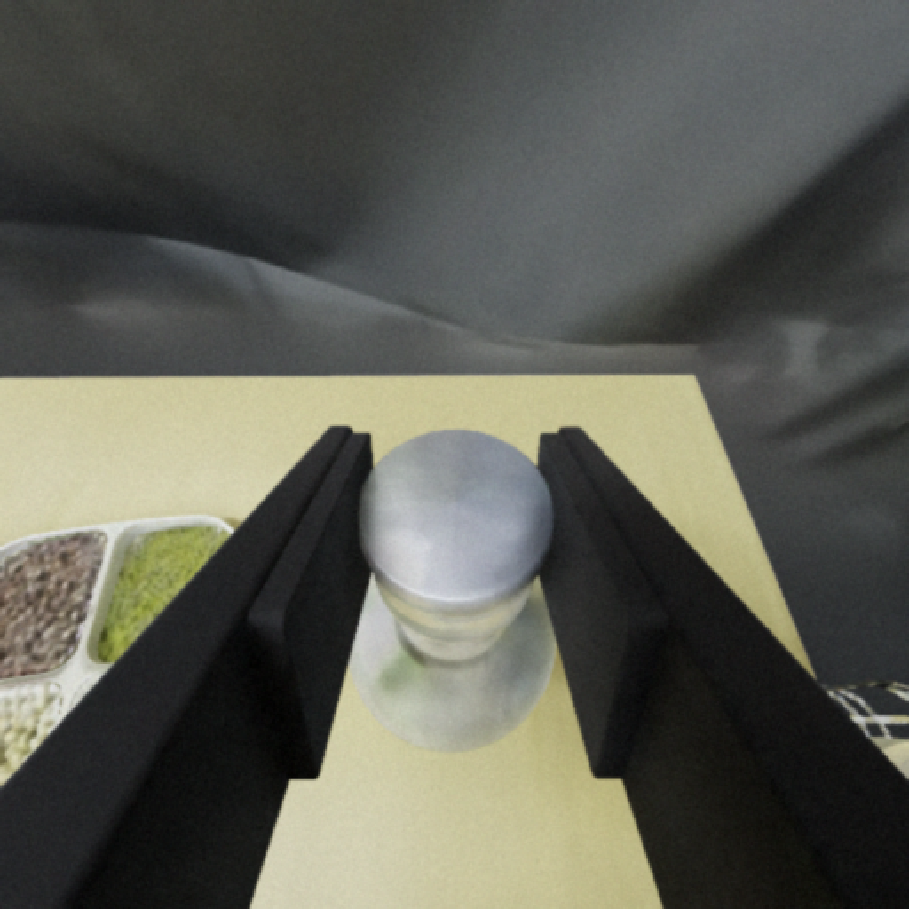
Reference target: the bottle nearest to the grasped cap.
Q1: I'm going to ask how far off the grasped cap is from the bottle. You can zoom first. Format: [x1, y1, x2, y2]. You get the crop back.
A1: [320, 500, 560, 740]
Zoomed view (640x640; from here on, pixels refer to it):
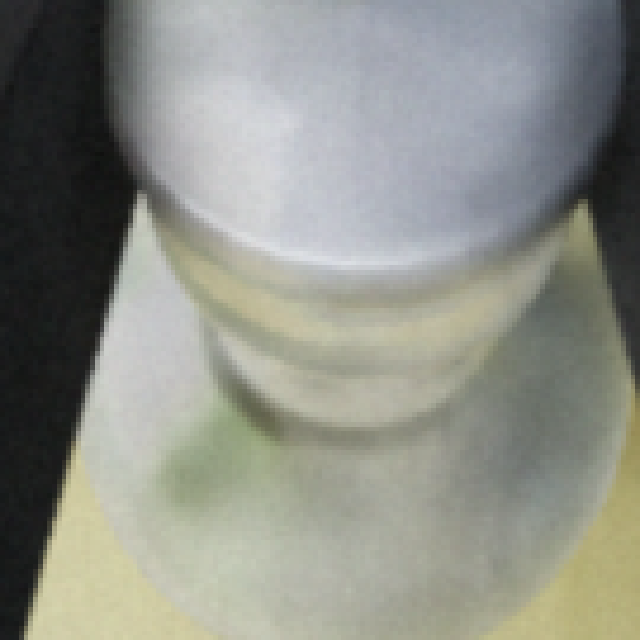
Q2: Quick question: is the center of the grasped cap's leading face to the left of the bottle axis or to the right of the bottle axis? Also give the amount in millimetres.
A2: left, 0.2 mm
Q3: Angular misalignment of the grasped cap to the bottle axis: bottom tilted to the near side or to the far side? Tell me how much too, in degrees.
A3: near side, 4°
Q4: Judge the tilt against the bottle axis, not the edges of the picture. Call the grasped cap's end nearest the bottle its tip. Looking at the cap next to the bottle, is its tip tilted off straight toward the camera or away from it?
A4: Its tip is tilted off toward the camera.
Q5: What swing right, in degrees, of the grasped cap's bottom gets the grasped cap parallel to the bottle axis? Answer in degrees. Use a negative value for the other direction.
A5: -1
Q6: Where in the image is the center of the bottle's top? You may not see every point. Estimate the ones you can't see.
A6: [362, 187]
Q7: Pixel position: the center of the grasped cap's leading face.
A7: [361, 164]
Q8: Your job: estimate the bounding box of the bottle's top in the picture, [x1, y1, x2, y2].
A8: [174, 16, 547, 390]
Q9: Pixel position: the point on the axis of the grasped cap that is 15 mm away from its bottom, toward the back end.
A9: [363, 66]
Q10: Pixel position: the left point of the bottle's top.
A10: [175, 174]
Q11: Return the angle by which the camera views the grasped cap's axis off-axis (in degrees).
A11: 22°
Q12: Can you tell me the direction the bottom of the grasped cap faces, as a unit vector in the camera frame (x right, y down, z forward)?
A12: [-0.01, 0.58, 0.81]
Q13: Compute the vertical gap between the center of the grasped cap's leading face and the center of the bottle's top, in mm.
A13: 4.5 mm
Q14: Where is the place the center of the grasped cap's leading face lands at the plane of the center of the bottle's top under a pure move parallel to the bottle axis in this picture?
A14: [360, 183]
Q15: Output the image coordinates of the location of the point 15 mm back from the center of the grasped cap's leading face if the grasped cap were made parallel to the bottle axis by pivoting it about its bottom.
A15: [366, 84]
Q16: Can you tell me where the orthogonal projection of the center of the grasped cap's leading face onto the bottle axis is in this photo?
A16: [363, 168]
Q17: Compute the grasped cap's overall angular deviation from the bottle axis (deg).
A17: 4°
